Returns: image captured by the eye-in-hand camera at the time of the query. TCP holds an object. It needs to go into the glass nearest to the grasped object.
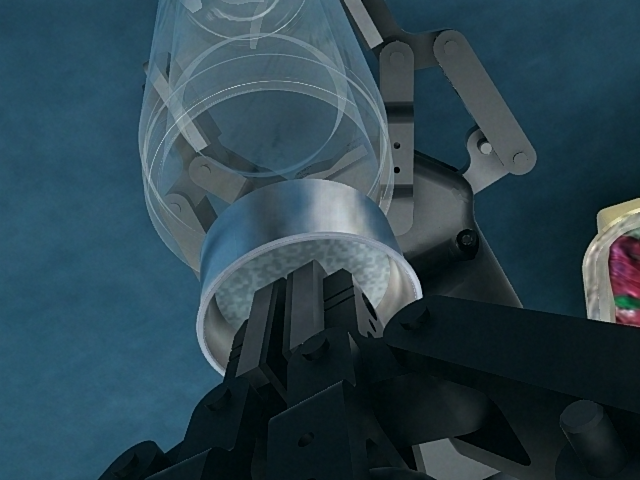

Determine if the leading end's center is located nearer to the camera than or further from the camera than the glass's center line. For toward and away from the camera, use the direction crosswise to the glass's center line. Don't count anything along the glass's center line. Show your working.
Leading end at (297, 258), glass at (272, 193)
Gap along the axis ≈ 11.3 mm
Pushed straight in, it lands at (293, 231)
Its miss has a component of 41.4 px further from the camera
Scale that way ≈ 3.33 px/mm
Offset = 41.4 / 3.33 = 12.4 mm
So: Further
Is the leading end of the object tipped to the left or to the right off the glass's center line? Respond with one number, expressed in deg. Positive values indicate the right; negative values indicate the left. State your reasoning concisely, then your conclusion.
Leading end at (297, 258)
10 mm back along its center line: (304, 286)
If it were straight, that would be at (301, 283)
The difference has a component of 1.9 px to the right
At about 4.28 px/mm, that's 1.9 / 4.28 = 0.4 mm
Its rear end leans asin(0.4 / 10) = 2° that way, so its leading end points to the left
So: -2
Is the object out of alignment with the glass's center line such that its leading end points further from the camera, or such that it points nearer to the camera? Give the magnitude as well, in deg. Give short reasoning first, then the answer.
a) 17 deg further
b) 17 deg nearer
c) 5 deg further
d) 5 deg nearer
Leading end at (297, 258)
10 mm back along its center line: (304, 286)
If it were straight, that would be at (301, 283)
The difference has a component of 2.9 px further from the camera
At about 3.33 px/mm, that's 2.9 / 3.33 = 0.9 mm
Its rear end leans asin(0.9 / 10) = 5° that way, so its leading end points nearer to the camera
So: d
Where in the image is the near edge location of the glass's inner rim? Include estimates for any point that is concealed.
(257, 91)
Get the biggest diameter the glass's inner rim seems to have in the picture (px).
221 px
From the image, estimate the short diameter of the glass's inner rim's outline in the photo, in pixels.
187 px
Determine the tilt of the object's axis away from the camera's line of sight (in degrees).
42 deg
